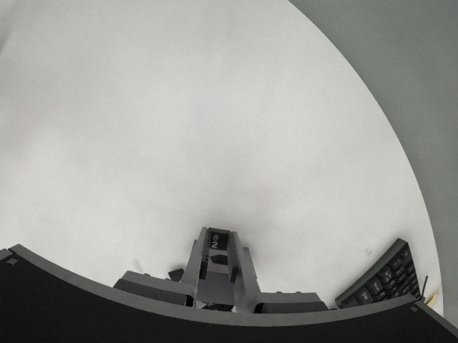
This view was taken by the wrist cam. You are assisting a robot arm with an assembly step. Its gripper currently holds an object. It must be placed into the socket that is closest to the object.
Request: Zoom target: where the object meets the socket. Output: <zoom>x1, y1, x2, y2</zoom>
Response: <zoom>160, 190, 260, 290</zoom>
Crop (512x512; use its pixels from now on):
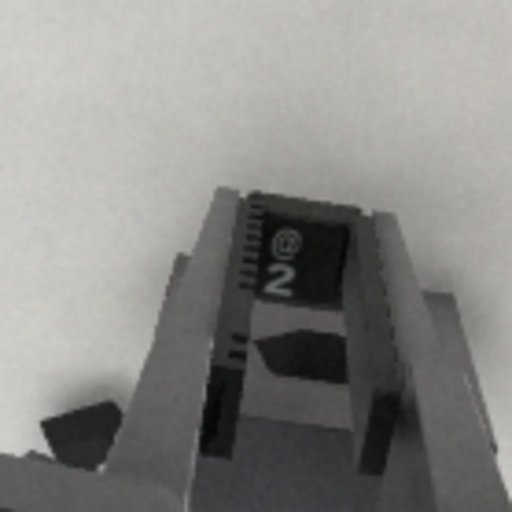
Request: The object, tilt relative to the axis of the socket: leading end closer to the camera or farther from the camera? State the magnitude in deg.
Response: 4.5 degrees closer
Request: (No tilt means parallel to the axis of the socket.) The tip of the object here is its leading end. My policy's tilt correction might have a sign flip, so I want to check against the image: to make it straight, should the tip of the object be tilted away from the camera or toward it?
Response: The tip should be tilted away from the camera.
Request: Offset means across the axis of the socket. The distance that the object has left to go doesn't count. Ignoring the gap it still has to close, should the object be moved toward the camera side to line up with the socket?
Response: No
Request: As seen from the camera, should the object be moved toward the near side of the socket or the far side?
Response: far
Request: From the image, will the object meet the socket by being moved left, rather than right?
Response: No
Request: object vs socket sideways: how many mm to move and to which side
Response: 7.0 mm, right
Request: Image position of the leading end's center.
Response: (287, 308)
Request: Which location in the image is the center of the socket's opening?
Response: (322, 355)
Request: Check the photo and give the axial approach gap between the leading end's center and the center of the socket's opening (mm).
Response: 11.9
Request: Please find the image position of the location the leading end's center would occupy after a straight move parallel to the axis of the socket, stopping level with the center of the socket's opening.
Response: (276, 370)
